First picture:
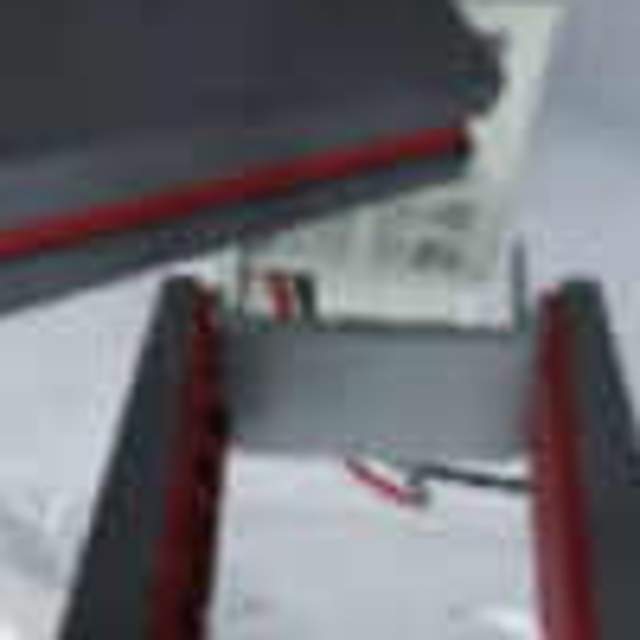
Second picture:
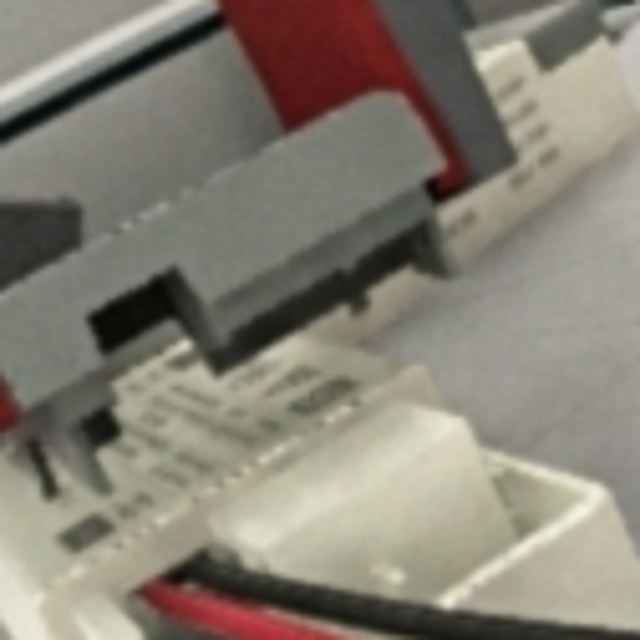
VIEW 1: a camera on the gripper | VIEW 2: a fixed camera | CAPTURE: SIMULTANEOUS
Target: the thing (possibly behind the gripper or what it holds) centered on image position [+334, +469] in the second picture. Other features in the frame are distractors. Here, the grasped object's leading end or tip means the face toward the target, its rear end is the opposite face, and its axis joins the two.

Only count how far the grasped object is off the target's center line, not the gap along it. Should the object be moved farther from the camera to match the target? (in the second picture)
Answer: No

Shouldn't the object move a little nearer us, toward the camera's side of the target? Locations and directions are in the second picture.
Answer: Yes

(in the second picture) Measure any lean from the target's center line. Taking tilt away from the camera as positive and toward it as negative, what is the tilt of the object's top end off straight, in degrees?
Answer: +10.1°

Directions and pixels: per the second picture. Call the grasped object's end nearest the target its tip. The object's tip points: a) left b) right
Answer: b

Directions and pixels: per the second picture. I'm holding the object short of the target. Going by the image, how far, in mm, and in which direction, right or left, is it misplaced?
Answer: 4 mm, left

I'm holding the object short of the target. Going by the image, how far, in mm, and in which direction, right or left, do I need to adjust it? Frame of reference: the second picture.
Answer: 4 mm, right
